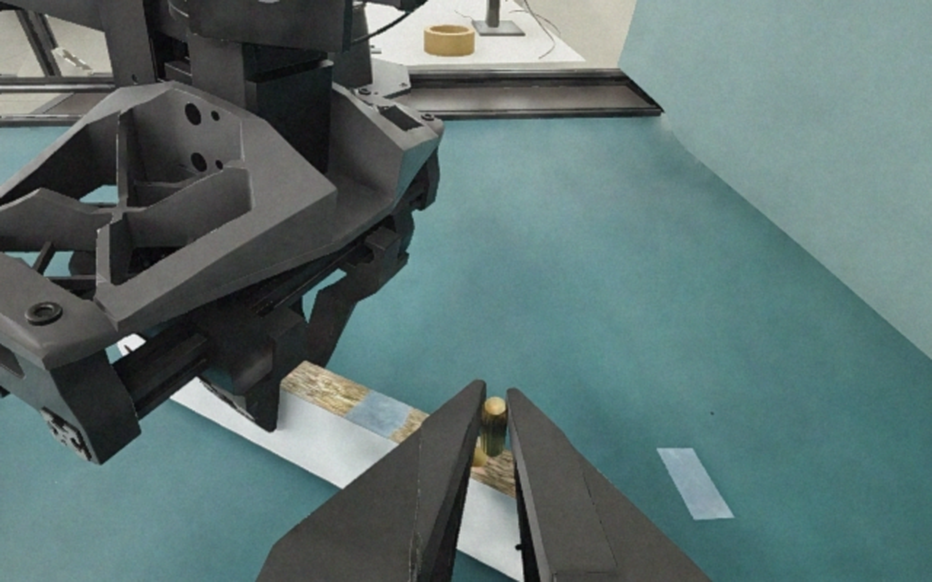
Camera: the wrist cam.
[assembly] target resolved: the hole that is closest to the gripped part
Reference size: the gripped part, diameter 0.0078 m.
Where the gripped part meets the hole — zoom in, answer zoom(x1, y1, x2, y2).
zoom(410, 360, 570, 520)
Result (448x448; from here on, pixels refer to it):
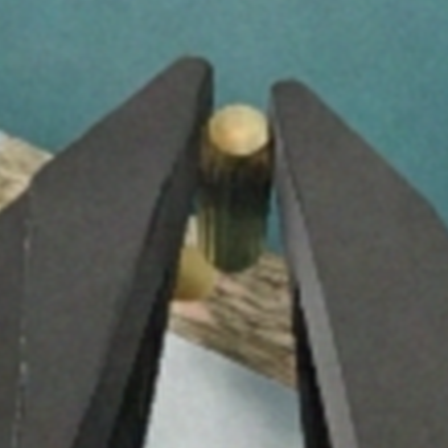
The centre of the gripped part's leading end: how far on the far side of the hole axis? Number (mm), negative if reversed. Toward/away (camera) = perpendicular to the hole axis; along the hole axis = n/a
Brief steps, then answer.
Lower end at (230, 250), hole at (183, 273)
Gap along the axis ≈ 8.7 mm
Pushed straight in, it lands at (226, 294)
Its miss has a component of 16.5 px toward the camera
Scale that way ≈ 7.35 px/mm
Offset = 16.5 / 7.35 = 2.2 mm
Answer: -2.2
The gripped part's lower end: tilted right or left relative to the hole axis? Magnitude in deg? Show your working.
Lower end at (230, 250)
20 mm back along its center line: (237, 153)
If it were straight, that would be at (242, 138)
The difference has a component of 4.0 px left
At about 9.59 px/mm, that's 4.0 / 9.59 = 0.4 mm
Its back end leans asin(0.4 / 20) = 1° that way, so its lower end points right
Answer: Right, 1 degree
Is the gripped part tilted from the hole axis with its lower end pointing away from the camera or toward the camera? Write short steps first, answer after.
Lower end at (230, 250)
20 mm back along its center line: (237, 153)
If it were straight, that would be at (242, 138)
The difference has a component of 15.2 px toward the camera
At about 7.57 px/mm, that's 15.2 / 7.57 = 2.0 mm
Its back end leans asin(2.0 / 20) = 6° that way, so its lower end points away from the camera
Answer: Away
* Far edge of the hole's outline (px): (186, 244)
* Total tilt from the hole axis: 6 degrees
